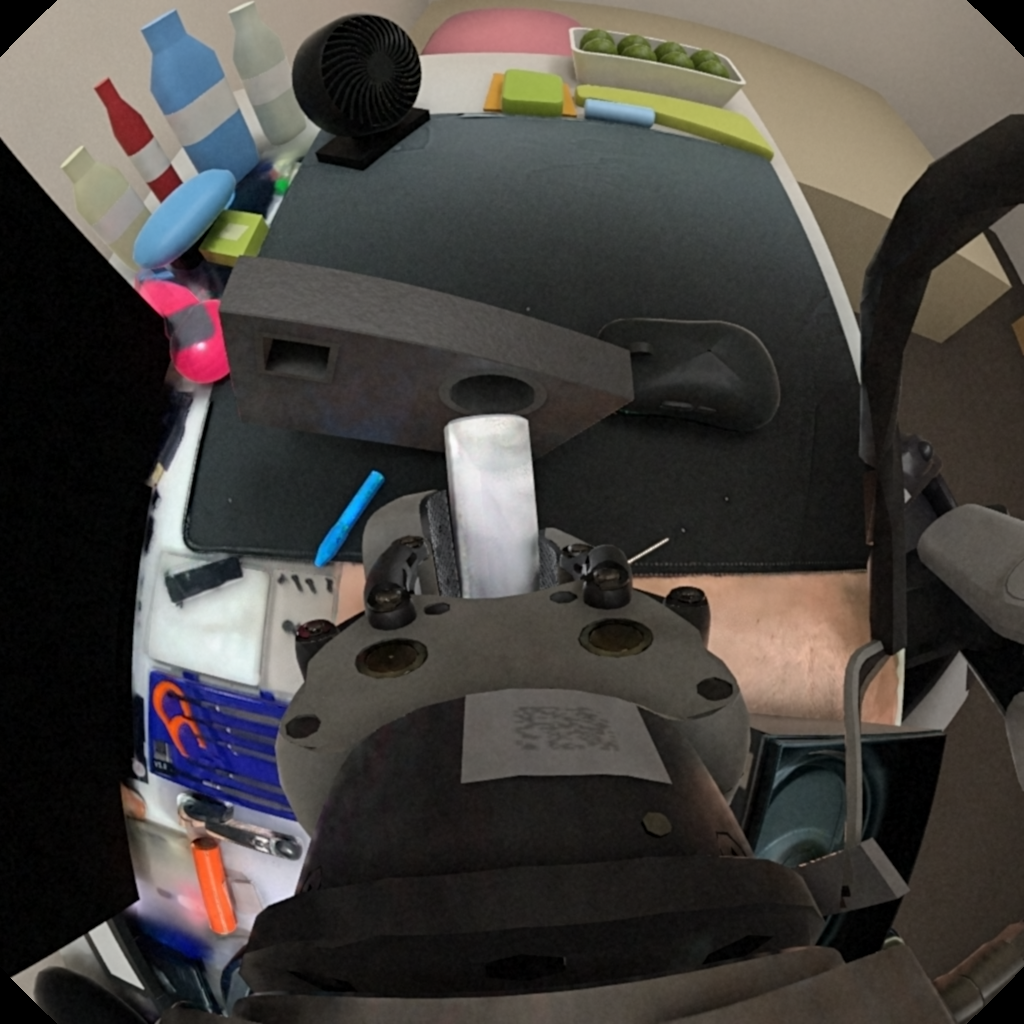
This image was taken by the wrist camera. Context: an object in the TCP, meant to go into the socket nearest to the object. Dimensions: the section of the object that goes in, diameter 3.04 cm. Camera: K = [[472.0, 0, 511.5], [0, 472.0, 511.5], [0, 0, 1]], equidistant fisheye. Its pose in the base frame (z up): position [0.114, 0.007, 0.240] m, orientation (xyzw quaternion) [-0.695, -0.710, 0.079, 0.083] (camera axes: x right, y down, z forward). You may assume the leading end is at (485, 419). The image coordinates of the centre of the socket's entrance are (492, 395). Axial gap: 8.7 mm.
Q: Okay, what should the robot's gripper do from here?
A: Tilt the object's rear end 7.0° to the left and 13.8° nearer to the camera, pivoting on its leading end. Move the object 2.3 mm to the right and 1.8 mm nearer to the camera. Then guide it straight in.
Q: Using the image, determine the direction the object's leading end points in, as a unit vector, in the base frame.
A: [-0.96, -0.11, 0.24]
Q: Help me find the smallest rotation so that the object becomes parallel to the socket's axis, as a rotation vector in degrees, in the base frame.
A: [0, -14, -6]
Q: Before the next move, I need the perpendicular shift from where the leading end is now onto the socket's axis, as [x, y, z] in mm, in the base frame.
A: [0.0, 2.4, 1.7]
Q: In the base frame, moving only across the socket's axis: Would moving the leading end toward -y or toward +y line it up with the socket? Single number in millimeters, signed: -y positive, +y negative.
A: -2.4
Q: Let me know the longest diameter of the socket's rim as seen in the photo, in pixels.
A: 87
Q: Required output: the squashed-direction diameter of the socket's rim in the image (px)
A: 40
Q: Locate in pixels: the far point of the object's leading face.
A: (484, 425)
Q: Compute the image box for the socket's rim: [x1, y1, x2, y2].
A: [448, 374, 536, 414]
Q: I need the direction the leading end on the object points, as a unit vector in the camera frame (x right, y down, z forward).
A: [-0.09, -1.00, -0.02]
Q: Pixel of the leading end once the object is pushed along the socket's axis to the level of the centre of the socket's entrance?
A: (486, 397)
